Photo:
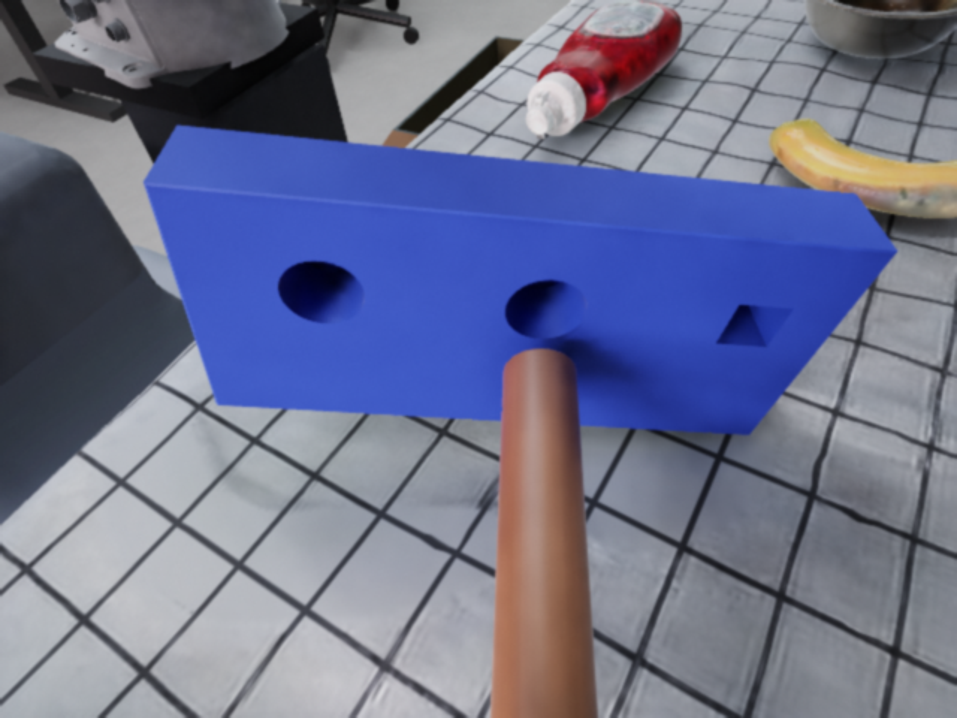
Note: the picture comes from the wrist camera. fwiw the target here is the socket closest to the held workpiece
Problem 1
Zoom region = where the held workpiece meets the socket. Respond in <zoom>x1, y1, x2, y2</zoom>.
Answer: <zoom>350, 180, 800, 630</zoom>
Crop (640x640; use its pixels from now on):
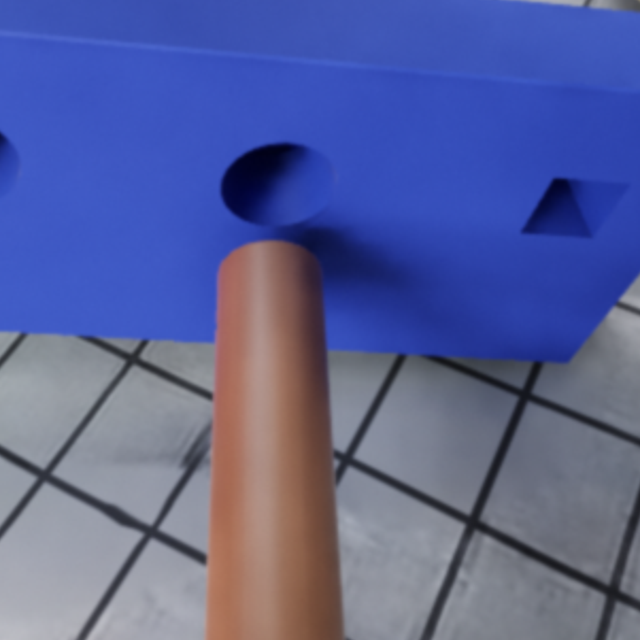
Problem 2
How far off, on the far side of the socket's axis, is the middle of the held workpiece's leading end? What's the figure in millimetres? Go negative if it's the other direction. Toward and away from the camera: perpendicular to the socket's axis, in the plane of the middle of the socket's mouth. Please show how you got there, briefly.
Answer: Leading end at (269, 271), socket at (278, 186)
Gap along the axis ≈ 11.9 mm
Pushed straight in, it lands at (265, 236)
Its miss has a component of 47.7 px away from the camera
Scale that way ≈ 2.72 px/mm
Offset = 47.7 / 2.72 = 17.5 mm
Answer: 17.5
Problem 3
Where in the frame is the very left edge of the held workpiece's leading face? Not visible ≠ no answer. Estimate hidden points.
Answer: (218, 274)
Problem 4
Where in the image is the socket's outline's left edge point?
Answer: (220, 194)
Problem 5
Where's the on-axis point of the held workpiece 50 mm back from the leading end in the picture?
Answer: (272, 451)
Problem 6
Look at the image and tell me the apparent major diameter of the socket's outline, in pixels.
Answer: 117 px
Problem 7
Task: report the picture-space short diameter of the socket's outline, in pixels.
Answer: 82 px
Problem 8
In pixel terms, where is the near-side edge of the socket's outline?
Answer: (274, 143)
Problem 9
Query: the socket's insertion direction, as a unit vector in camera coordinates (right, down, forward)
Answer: [-0.02, -0.76, 0.65]
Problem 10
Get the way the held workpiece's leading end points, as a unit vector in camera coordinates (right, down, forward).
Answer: [0.05, -0.76, 0.65]
